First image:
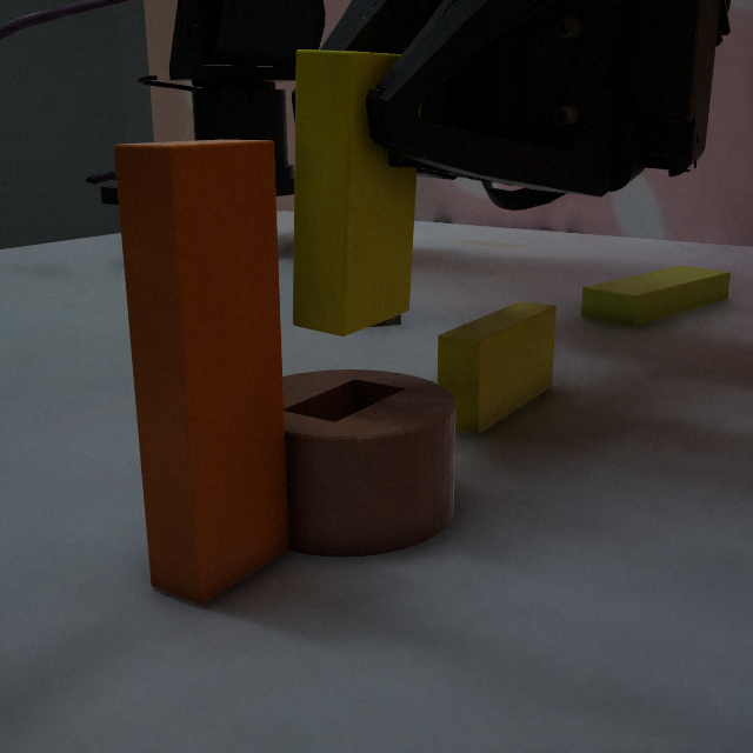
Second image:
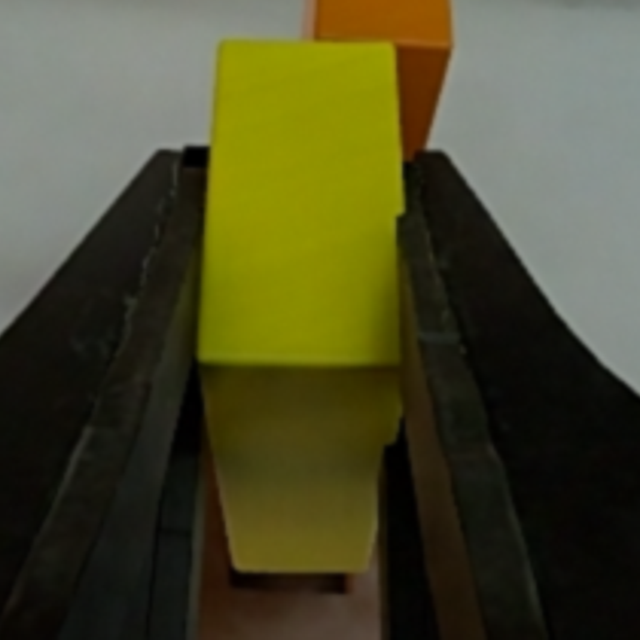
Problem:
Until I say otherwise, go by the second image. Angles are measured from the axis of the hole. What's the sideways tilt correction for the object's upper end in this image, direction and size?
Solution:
Right, 4°

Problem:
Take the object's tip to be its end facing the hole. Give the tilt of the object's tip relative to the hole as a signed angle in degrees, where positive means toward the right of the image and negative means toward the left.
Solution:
+4°

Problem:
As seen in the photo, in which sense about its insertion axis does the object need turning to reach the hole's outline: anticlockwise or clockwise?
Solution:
clockwise

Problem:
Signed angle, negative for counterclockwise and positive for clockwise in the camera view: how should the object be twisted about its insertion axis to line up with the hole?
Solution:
2°

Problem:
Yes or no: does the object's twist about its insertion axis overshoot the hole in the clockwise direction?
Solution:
No

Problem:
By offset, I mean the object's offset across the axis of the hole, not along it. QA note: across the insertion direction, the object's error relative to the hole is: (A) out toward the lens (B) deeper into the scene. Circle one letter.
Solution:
A

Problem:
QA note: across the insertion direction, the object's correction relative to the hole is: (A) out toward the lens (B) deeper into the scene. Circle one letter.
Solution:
B

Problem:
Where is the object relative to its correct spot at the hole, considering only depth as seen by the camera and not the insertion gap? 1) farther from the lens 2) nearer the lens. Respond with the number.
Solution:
2
